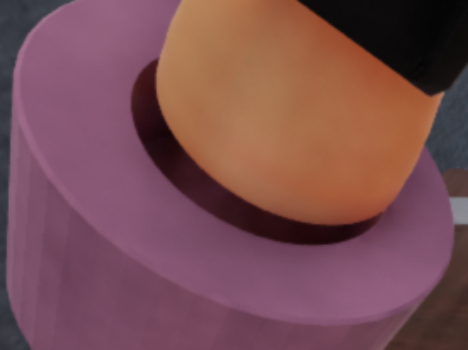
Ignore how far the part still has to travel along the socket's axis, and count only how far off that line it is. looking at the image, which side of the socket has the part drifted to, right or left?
right
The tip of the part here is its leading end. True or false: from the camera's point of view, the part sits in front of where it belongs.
False
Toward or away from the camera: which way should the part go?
Toward the camera
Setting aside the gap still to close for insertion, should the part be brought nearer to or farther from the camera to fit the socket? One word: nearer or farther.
nearer
